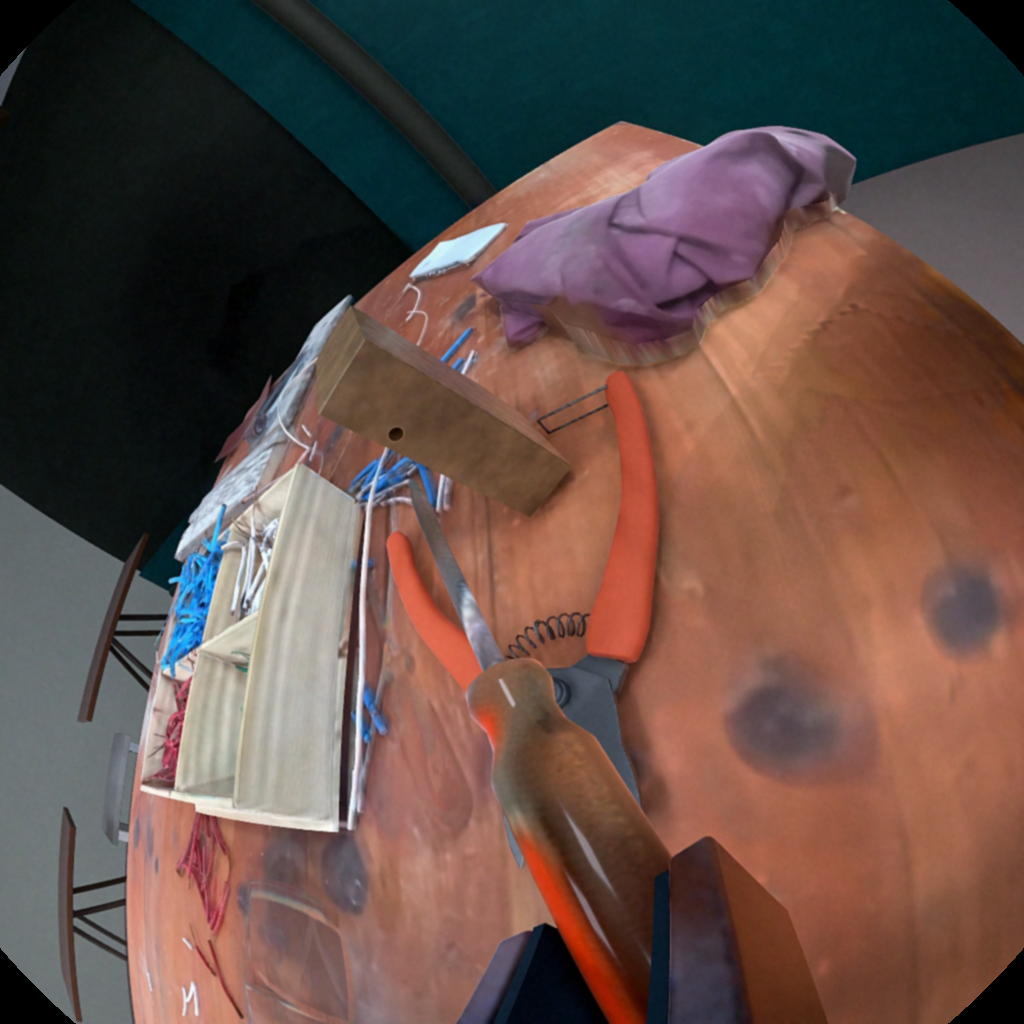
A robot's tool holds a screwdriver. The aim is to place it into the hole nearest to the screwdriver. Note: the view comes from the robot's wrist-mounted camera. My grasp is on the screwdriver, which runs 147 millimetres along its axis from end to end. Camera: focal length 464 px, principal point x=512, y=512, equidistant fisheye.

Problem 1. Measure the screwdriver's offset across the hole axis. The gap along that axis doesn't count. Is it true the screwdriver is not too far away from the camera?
Yes
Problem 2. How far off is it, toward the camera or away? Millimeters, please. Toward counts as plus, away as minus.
+1.7 mm
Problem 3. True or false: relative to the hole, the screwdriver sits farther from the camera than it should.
False
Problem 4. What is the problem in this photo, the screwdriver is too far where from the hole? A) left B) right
A
